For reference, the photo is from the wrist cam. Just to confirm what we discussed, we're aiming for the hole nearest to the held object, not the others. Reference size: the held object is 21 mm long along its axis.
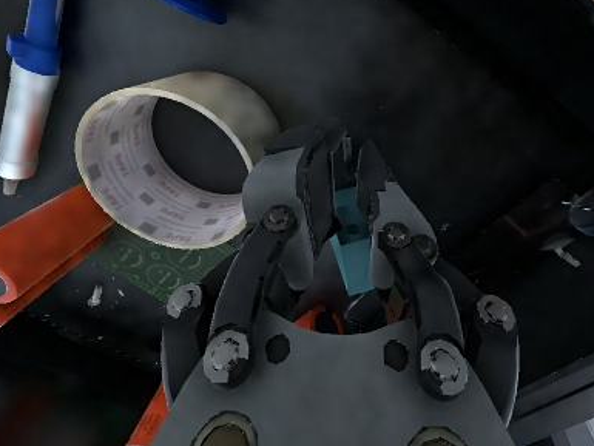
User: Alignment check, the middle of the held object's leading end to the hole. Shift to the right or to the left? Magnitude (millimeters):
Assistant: Left, 2.3 mm
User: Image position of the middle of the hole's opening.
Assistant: x=353, y=229
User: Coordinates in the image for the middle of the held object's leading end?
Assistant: x=350, y=178
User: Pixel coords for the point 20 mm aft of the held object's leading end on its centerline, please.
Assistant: x=346, y=138
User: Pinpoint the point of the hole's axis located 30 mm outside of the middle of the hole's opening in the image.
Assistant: x=346, y=178
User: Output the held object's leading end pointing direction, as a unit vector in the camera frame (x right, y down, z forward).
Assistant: [0.11, 0.93, 0.34]
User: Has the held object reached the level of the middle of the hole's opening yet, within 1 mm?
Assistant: No
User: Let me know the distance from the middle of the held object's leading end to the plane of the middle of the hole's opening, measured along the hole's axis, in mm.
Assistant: 29.3 mm
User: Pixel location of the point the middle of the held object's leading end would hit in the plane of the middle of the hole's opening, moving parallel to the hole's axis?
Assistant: x=357, y=227
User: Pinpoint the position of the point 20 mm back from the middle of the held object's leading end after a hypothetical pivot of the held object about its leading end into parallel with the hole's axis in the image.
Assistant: x=345, y=139
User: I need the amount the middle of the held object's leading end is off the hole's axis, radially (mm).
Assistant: 2.4 mm
